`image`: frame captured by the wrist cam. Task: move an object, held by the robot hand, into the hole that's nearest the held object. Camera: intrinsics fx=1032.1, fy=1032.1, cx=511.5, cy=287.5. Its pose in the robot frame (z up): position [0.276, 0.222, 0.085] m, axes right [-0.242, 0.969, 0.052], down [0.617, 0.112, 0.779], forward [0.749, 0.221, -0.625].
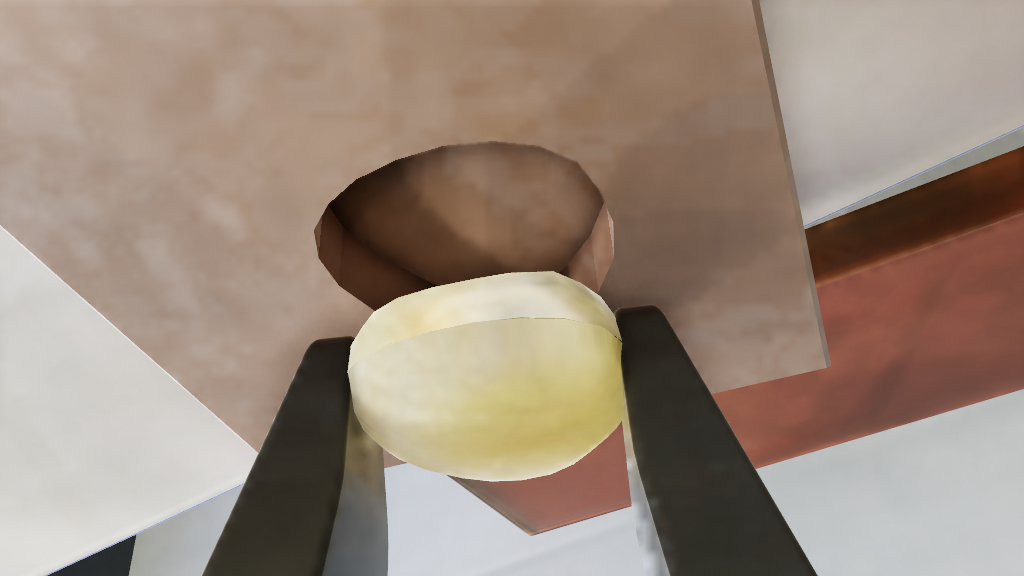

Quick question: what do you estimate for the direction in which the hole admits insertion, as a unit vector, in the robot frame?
[0.00, 0.00, -1.00]

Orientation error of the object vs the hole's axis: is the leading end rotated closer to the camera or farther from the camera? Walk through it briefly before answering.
If it were straight, the object would be seen about 54° from end-on
It's seen about 65° from end-on
Its back end leans 65 - 54 = 11° farther from the camera, so its leading end points closer to the camera
Final answer: closer

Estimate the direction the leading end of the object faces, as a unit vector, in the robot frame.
[-0.19, -0.07, -0.98]

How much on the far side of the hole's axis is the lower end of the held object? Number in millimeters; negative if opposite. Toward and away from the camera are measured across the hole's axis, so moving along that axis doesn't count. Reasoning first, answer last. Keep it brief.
Leading end at (500, 331), hole at (478, 261)
Gap along the axis ≈ 5.1 mm
Pushed straight in, it lands at (498, 288)
Its miss has a component of 28.6 px farther from the camera
Scale that way ≈ 6.76 px/mm
Offset = 28.6 / 6.76 = 4.2 mm
Final answer: 4.2

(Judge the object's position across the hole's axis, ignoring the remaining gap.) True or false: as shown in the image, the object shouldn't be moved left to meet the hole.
False

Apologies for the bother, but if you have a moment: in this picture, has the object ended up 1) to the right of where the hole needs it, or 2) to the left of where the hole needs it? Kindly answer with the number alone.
1
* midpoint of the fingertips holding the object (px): (472, 347)
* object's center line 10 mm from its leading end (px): (508, 434)
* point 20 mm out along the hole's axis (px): (486, 451)
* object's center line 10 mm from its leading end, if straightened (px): (505, 424)
